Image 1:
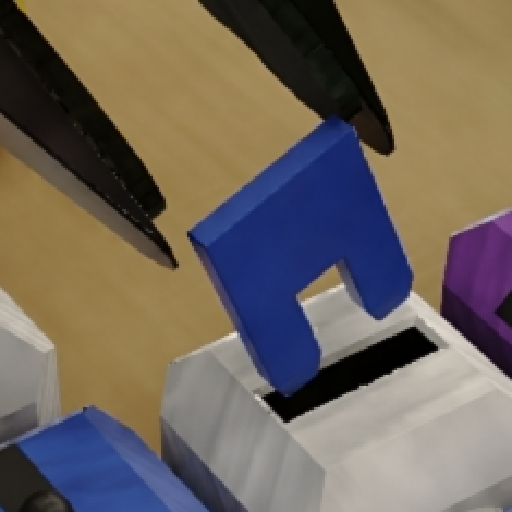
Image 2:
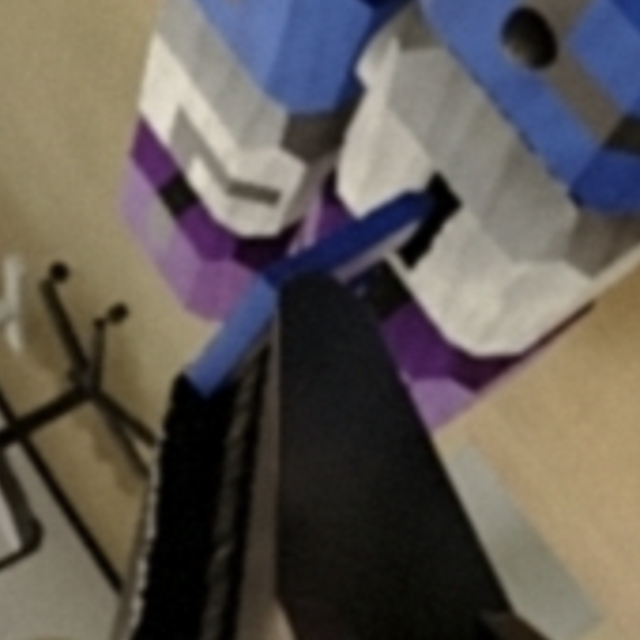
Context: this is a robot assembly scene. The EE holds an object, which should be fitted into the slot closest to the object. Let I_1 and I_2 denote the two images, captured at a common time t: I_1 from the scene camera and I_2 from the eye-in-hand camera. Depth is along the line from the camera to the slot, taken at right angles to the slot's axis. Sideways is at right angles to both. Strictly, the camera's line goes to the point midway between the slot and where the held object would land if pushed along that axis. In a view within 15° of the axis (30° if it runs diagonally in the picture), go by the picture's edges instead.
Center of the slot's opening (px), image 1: (351, 368)
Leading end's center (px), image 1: (346, 344)
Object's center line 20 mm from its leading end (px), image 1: (277, 197)
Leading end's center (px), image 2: (395, 239)
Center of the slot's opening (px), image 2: (419, 225)
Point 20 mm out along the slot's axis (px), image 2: (245, 332)
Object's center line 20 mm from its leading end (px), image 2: (249, 328)
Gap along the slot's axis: 3 mm
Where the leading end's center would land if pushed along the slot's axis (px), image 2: (421, 223)
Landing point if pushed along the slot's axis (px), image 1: (345, 371)
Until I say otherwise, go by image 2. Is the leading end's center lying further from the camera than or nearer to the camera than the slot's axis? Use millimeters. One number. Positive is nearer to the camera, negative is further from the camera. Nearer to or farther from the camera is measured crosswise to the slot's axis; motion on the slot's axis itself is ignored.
+1
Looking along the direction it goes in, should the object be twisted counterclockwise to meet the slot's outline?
No.
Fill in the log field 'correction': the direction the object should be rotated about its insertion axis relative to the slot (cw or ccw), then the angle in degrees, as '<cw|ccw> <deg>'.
cw 2
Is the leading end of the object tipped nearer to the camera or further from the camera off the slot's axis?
Further
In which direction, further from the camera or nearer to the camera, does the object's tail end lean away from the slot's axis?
Nearer
